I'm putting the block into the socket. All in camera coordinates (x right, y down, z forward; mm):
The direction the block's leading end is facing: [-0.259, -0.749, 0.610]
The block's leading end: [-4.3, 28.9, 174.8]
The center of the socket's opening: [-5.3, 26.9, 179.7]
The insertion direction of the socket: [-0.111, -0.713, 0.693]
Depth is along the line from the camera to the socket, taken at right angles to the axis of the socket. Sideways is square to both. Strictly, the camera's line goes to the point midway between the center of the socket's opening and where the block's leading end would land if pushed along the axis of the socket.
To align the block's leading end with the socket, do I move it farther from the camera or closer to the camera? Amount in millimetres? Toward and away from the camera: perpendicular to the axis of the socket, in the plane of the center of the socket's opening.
2 mm farther
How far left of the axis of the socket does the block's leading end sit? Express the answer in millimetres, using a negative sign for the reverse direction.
0
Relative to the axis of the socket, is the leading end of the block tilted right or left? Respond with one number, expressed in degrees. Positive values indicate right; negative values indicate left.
-8.4
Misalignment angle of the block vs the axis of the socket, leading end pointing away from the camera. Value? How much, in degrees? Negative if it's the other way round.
-5.3
